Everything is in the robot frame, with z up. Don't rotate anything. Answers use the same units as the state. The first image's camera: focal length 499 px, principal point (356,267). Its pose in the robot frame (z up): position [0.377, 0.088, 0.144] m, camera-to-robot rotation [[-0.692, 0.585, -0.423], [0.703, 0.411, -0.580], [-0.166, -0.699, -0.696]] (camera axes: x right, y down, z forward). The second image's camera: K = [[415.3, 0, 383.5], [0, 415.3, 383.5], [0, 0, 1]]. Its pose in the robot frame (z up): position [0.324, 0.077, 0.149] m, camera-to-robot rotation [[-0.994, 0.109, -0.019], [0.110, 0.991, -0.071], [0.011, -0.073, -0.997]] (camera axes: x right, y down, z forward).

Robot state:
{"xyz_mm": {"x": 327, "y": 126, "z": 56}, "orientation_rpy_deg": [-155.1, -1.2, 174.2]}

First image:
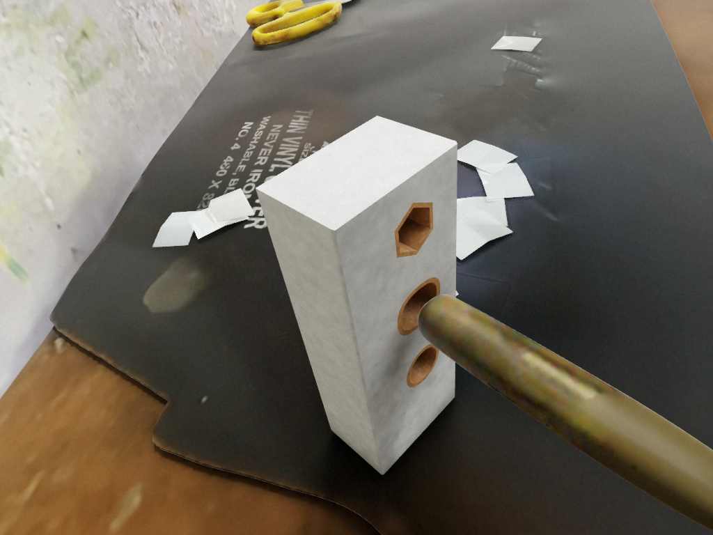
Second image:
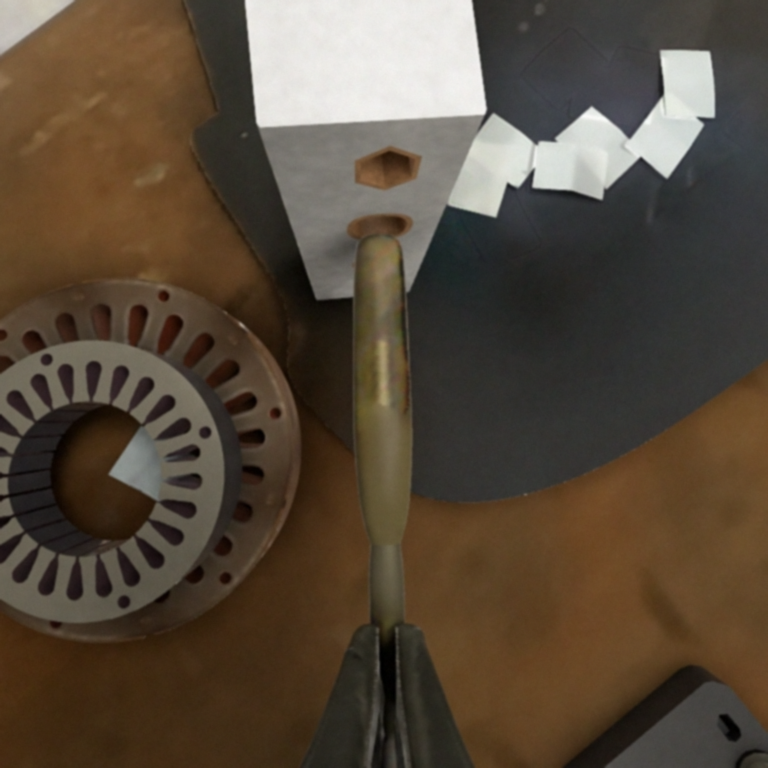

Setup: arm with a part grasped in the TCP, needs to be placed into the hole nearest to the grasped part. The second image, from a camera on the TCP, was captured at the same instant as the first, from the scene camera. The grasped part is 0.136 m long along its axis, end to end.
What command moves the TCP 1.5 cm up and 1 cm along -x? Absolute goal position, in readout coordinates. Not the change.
{"x": 317, "y": 126, "z": 71}
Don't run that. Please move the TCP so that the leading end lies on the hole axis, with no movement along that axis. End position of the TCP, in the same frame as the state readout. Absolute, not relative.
{"x": 326, "y": 126, "z": 54}
